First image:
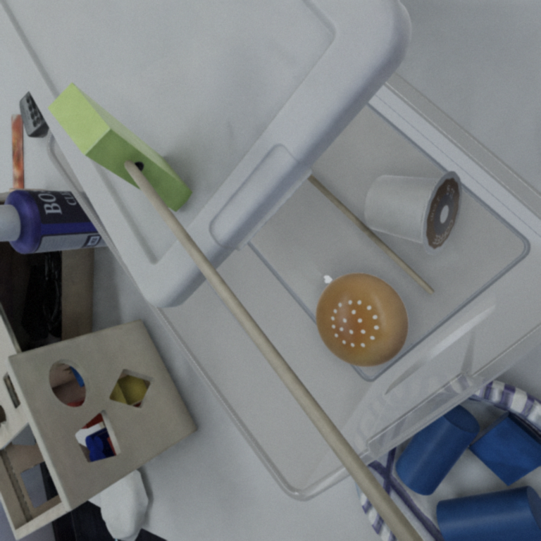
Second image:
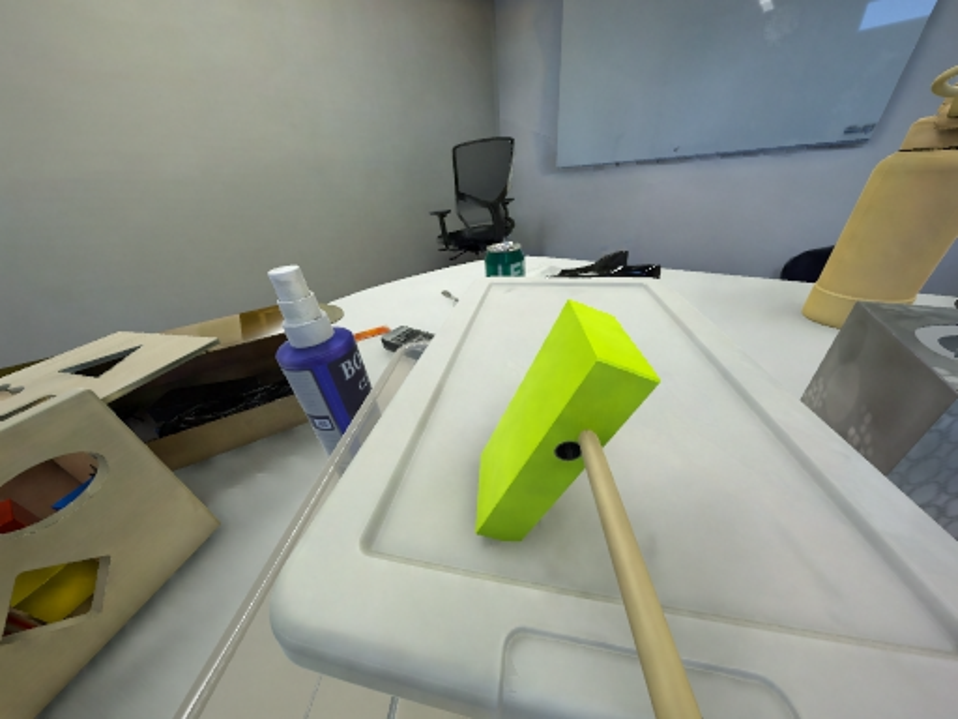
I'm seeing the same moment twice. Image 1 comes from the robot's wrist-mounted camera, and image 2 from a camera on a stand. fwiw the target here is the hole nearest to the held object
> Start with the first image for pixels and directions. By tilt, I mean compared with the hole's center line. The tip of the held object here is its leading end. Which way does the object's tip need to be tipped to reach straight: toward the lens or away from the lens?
Toward the lens, by 2°.
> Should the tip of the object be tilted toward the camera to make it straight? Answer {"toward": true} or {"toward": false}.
{"toward": true}
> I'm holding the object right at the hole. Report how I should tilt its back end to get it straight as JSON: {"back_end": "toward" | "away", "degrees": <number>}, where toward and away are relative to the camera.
{"back_end": "away", "degrees": 2}
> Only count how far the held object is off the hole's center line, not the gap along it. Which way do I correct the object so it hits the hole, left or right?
right
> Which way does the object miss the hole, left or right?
left
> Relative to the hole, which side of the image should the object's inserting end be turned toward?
Left
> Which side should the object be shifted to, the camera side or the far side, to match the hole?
The far side, 7.7 mm.
